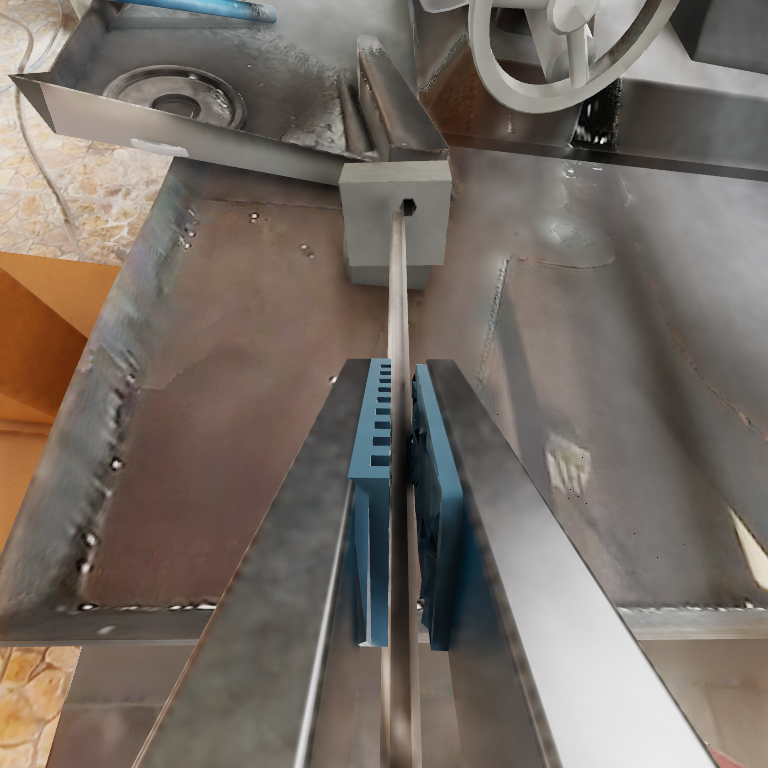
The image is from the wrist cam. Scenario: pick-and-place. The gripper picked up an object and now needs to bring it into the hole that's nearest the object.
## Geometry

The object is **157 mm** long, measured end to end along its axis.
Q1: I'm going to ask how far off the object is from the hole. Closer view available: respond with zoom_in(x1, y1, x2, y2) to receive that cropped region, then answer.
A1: zoom_in(340, 170, 440, 270)
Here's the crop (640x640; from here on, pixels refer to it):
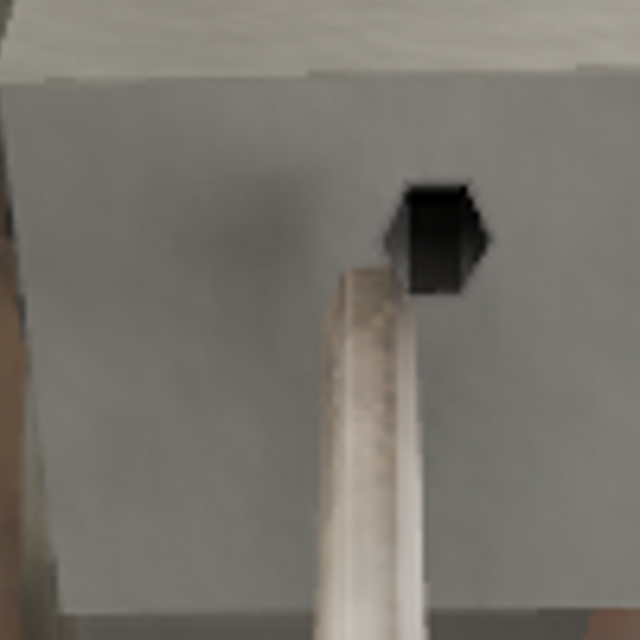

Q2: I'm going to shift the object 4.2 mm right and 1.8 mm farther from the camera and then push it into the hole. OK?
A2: Yes. It's already straight, so go ahead.

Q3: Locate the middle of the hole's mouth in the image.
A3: [435, 241]

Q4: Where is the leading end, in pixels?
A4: [368, 308]

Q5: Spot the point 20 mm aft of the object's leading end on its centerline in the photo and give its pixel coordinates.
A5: [369, 482]

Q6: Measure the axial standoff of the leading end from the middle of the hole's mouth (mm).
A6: 13.5

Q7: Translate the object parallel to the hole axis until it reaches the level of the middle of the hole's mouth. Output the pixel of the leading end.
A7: [371, 213]

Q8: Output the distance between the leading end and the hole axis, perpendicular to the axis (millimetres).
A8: 4.6
